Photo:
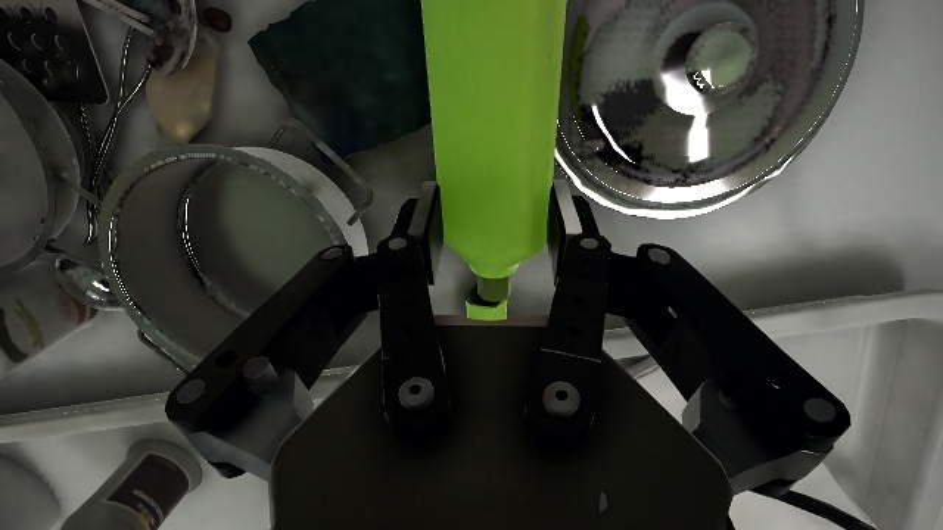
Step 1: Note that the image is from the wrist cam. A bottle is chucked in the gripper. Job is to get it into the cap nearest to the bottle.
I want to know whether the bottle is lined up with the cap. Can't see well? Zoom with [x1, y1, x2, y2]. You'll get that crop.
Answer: [420, 180, 590, 350]
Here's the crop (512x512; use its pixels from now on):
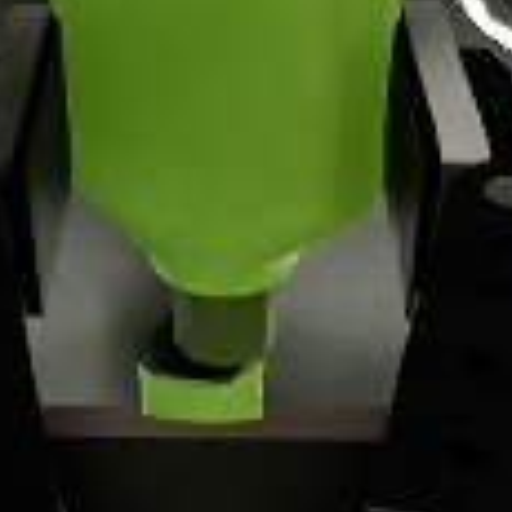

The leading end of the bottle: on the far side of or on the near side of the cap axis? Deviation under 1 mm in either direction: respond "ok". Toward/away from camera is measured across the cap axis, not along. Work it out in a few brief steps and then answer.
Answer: Leading end at (224, 335), cap at (201, 344)
Gap along the axis ≈ 4.3 mm
Pushed straight in, it lands at (225, 358)
Its miss has a component of 14.0 px to the near side
Scale that way ≈ 4.29 px/mm
Offset = 14.0 / 4.29 = 3.3 mm
Answer: near side
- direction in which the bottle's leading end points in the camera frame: [0.04, 0.82, 0.57]
